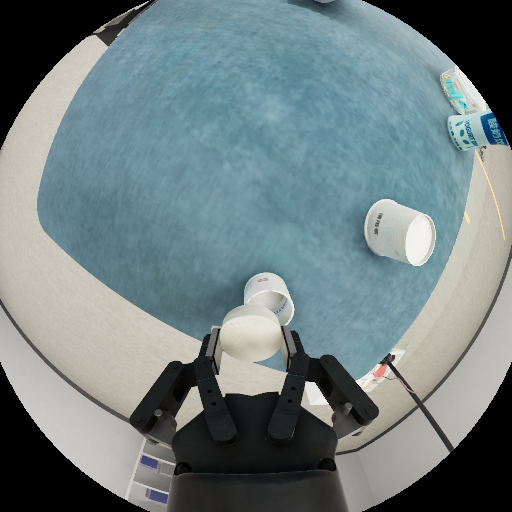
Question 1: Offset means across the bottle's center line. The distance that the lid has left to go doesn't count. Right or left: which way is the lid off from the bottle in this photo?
It's off to the left.
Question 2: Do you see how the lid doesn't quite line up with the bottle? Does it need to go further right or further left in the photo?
It needs to go further right.
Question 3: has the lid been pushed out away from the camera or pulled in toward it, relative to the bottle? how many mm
pushed out away from the camera, 10 mm
